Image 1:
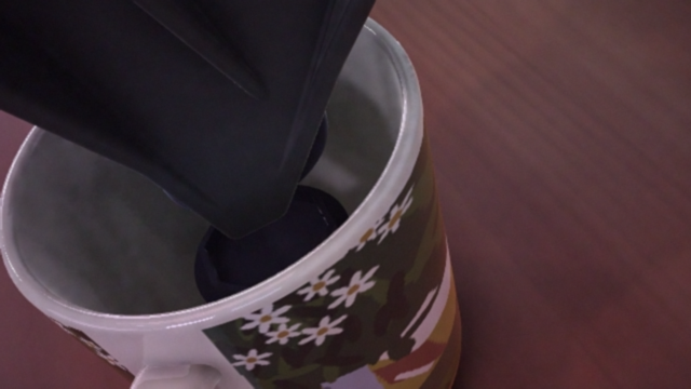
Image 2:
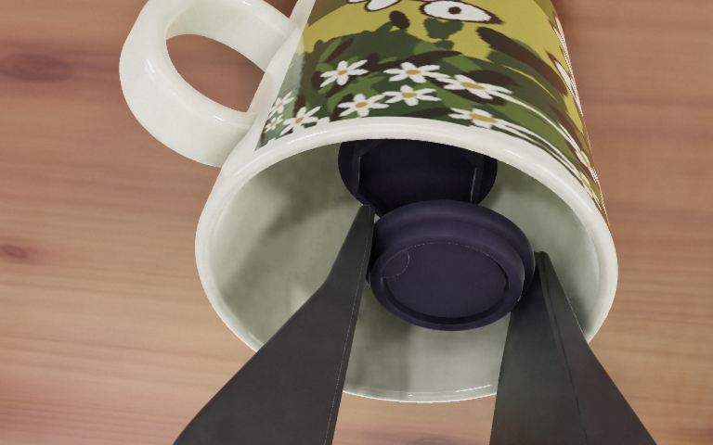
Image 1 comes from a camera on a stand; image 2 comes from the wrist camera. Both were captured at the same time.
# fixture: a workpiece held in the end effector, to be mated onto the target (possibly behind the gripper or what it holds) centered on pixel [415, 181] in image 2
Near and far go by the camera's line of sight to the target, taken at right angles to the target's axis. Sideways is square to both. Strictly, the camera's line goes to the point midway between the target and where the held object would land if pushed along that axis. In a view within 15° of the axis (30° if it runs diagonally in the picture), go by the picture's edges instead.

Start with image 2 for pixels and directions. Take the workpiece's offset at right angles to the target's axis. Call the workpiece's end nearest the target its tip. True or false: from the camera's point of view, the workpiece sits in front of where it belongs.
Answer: False
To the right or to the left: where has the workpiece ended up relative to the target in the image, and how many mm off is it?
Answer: To the right, 7.7 mm
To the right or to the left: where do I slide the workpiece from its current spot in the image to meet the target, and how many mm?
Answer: To the left, 7.7 mm
